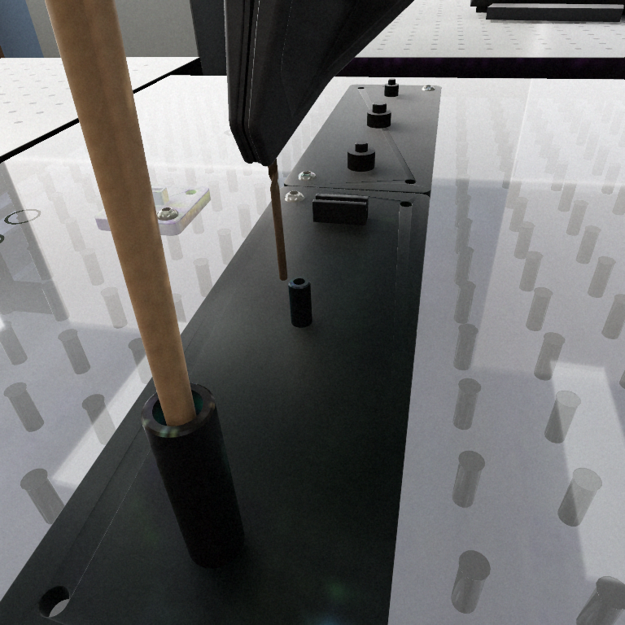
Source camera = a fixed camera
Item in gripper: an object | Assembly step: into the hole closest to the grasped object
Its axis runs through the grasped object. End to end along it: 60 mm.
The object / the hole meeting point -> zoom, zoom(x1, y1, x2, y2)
zoom(210, 150, 350, 290)
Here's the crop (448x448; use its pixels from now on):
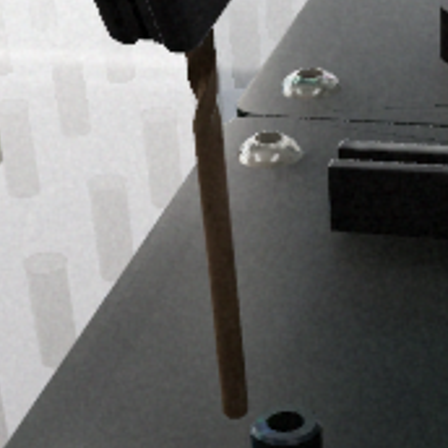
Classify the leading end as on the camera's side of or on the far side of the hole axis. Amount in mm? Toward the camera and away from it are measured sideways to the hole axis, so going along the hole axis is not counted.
2 mm to the camera's side
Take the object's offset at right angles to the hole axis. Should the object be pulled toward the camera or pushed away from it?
pushed
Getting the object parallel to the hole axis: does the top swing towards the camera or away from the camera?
Away
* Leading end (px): [235, 411]
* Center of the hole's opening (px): [285, 421]
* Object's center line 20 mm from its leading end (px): [216, 219]
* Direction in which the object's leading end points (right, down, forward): [0.04, 0.72, 0.69]
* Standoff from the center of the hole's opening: 3 mm
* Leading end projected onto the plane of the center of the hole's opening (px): [237, 435]
